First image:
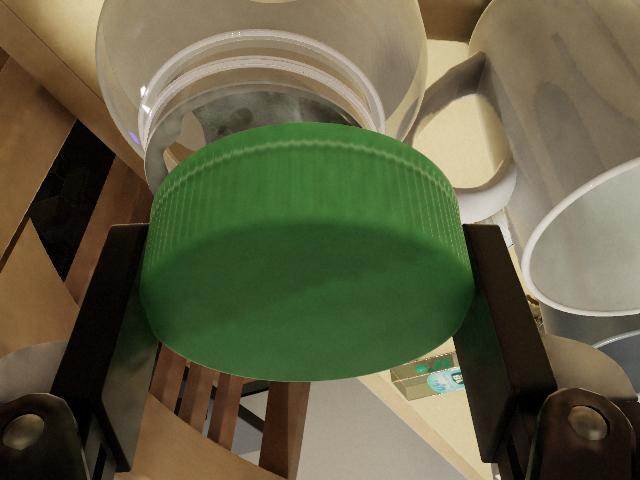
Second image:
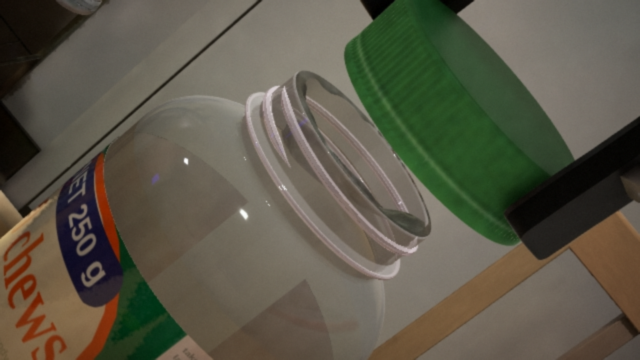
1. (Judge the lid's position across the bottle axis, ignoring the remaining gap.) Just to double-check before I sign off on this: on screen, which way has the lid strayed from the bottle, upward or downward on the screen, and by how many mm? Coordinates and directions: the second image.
Downward, 7.7 mm
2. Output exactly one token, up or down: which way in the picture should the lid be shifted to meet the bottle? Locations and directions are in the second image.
up
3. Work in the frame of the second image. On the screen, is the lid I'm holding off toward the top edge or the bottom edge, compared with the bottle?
bottom
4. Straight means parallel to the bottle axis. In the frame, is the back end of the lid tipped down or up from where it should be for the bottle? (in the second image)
up
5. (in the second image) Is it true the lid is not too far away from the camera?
Yes
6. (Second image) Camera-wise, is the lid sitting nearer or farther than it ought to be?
nearer
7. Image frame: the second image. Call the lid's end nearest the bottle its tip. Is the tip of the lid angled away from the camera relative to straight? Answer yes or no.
yes
